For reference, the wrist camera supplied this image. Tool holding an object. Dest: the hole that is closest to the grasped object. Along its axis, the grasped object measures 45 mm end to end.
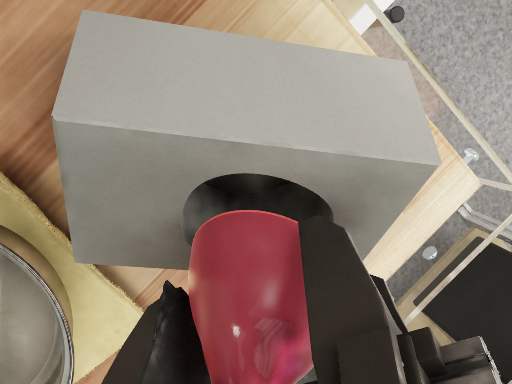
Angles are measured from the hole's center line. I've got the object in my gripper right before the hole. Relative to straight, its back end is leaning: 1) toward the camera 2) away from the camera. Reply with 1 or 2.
1

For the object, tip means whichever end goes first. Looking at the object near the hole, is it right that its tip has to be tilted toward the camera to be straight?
Yes

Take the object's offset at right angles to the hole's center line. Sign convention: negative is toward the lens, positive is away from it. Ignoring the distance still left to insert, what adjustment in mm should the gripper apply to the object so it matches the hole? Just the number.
-10

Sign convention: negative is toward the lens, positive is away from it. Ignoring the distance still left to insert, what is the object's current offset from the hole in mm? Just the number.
10

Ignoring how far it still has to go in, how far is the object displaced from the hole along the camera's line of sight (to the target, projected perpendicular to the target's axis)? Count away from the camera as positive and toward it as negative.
+10 mm
